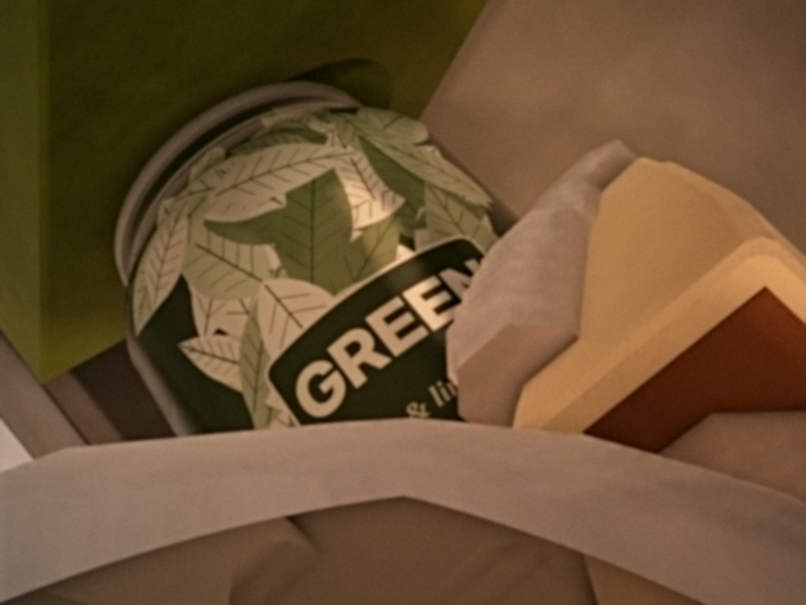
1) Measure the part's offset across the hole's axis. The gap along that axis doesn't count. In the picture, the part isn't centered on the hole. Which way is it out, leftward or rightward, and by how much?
Leftward, 4.6 mm
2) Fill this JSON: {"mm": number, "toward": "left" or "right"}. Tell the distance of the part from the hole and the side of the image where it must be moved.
{"mm": 4.6, "toward": "right"}
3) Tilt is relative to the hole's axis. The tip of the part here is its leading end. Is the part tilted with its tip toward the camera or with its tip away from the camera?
It's tilted 19° with its tip away from the camera.
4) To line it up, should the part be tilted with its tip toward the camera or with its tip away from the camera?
Tilt it 19° with its tip toward the camera.
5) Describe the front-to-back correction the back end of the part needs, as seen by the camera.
Leaning away from the camera
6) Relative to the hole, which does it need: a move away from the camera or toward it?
away
